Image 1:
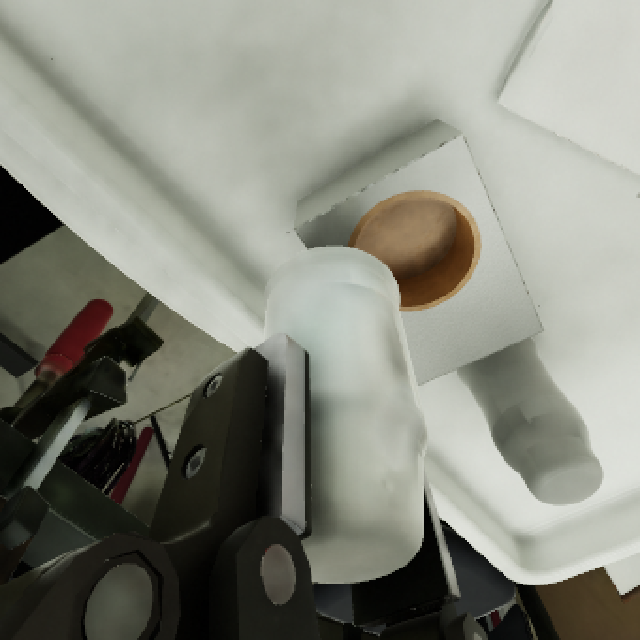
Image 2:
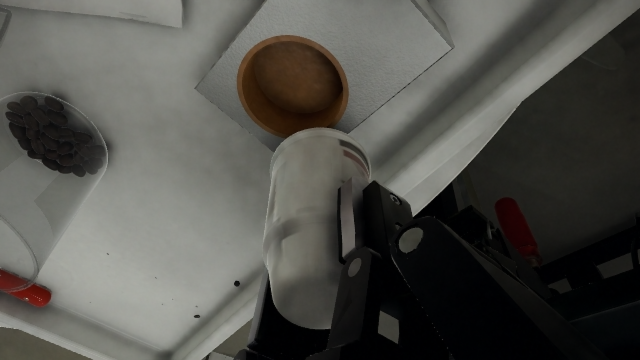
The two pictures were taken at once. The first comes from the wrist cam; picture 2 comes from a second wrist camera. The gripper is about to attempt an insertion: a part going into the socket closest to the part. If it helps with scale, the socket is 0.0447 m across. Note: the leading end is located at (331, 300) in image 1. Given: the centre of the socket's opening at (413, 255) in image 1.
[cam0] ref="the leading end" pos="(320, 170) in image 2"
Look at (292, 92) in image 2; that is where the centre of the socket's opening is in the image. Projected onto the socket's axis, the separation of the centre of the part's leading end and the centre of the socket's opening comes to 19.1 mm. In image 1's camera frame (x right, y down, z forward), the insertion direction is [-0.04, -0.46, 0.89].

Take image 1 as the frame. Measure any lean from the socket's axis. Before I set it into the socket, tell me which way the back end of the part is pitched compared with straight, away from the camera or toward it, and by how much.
Away from the camera by 7.3°

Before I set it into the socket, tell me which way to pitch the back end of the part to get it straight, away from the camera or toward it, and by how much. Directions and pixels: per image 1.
Toward the camera by 7.3°

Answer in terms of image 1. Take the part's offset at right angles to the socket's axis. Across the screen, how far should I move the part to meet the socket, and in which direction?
31.2 mm to the right
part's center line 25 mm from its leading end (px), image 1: (335, 360)
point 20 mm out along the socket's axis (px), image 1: (426, 283)
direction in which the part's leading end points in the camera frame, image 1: [-0.05, -0.57, 0.82]
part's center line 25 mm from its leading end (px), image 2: (320, 207)
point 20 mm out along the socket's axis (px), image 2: (283, 114)
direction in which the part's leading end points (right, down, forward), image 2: [0.00, -0.58, 0.81]
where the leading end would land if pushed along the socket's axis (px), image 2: (325, 146)
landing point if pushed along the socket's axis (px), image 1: (330, 272)

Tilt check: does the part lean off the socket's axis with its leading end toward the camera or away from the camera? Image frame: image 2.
away

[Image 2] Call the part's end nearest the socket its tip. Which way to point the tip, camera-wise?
Toward the camera.
